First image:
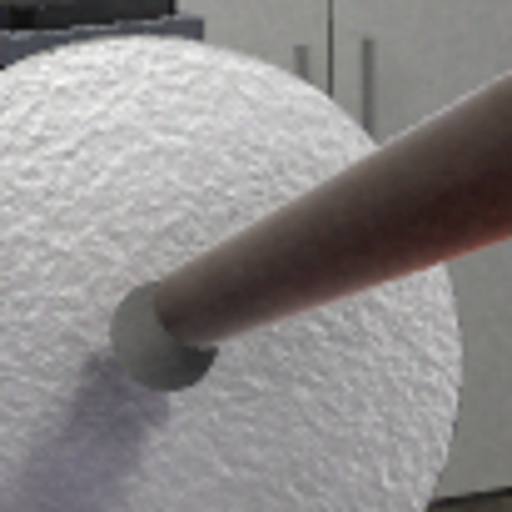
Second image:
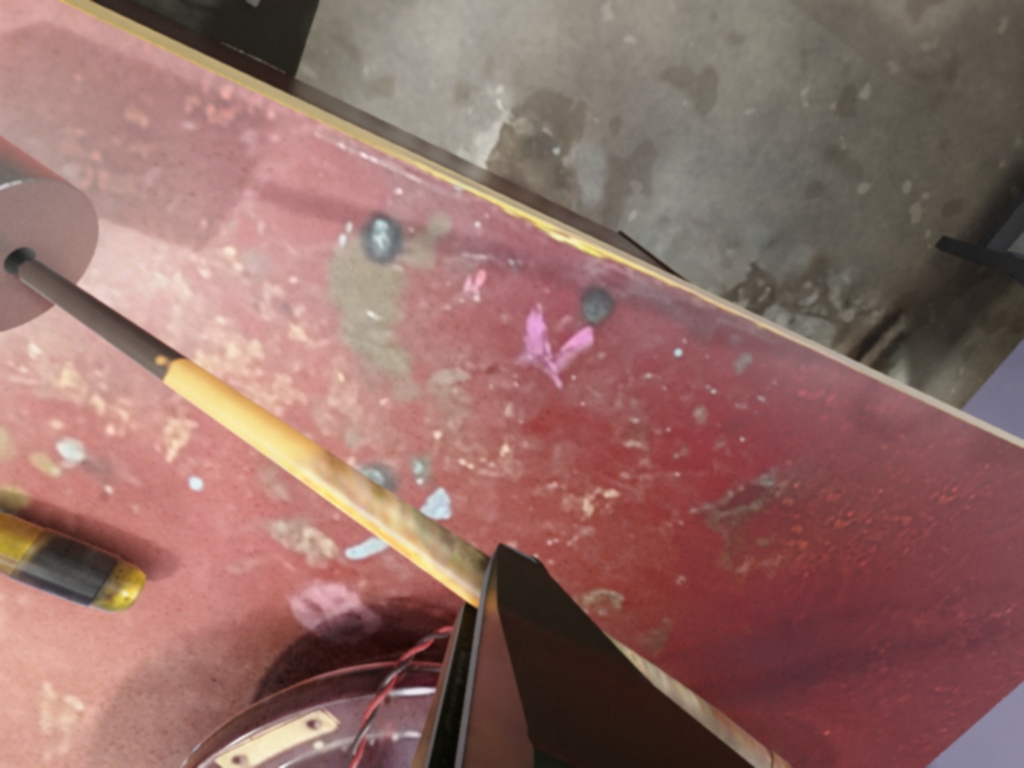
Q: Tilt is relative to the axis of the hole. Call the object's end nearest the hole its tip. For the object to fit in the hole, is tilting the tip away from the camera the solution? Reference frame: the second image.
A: No
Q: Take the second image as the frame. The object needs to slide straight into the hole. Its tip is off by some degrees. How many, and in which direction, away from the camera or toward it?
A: 7 degrees, away from the camera.
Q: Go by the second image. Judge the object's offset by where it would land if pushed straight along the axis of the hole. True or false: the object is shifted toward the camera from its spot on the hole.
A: True
